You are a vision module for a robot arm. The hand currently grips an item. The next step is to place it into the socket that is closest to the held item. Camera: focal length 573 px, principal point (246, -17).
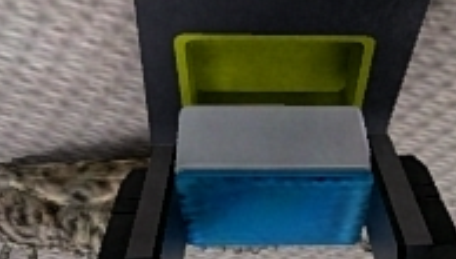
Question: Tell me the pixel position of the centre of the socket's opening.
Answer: (273, 84)
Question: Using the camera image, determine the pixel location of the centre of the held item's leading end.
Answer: (269, 141)
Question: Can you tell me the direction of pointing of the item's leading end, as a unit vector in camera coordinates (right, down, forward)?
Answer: [-0.02, -0.65, 0.76]
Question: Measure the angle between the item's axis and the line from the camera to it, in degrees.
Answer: 56
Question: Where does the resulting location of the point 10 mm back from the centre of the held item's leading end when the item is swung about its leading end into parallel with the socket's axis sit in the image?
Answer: (272, 176)
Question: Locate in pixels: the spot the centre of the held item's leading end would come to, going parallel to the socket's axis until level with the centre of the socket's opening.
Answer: (266, 91)
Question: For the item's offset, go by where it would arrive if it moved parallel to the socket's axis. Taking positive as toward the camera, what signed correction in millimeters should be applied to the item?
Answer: +2.9 mm
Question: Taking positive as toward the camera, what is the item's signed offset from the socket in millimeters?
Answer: -2.9 mm
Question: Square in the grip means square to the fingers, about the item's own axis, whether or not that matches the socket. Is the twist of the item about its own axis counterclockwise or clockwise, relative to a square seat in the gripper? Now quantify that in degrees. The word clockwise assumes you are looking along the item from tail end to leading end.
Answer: 5° clockwise
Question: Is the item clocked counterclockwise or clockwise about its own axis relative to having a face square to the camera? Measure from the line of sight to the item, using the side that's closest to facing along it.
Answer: clockwise
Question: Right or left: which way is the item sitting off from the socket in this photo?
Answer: left
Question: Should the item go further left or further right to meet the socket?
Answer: right
